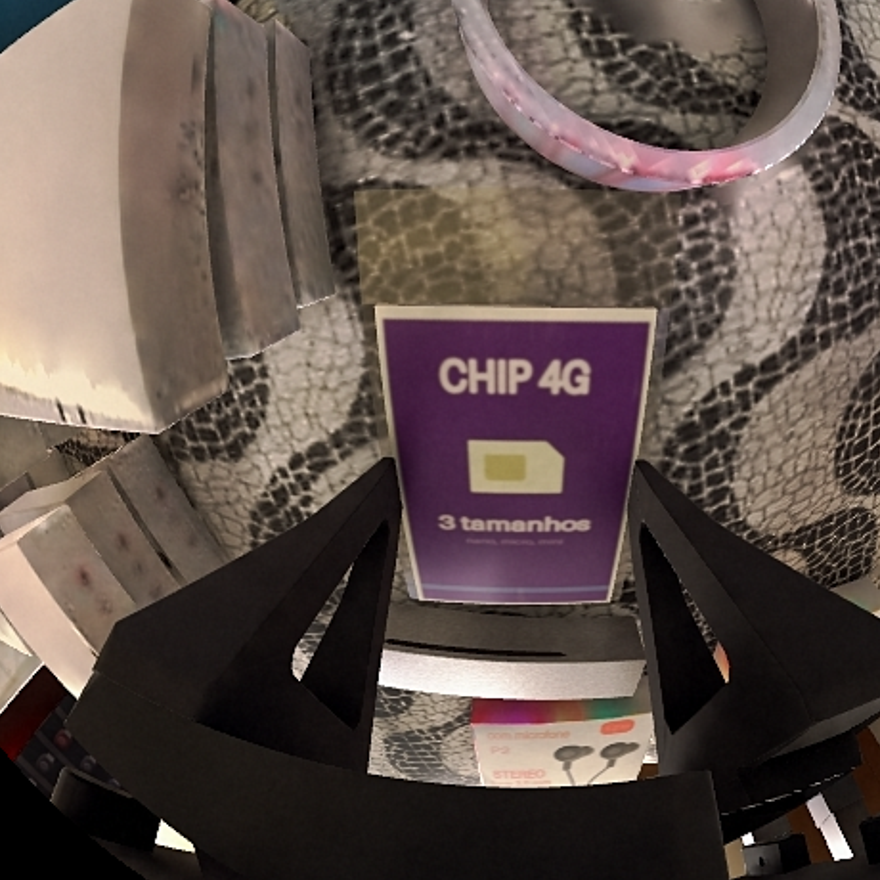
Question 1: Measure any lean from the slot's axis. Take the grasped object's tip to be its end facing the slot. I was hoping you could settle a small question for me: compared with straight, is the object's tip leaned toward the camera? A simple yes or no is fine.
No

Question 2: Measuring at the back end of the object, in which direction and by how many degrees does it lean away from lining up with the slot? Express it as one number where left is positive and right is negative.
+3°

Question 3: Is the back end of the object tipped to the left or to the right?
left

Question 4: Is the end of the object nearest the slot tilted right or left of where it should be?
right

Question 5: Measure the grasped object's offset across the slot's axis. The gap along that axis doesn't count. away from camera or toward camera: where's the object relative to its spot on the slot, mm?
toward camera, 3 mm

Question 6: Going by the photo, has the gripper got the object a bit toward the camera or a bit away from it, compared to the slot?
A bit toward the camera, 3 mm.

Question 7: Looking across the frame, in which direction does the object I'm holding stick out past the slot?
To the right.

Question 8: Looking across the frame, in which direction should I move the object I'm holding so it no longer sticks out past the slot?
To the left.
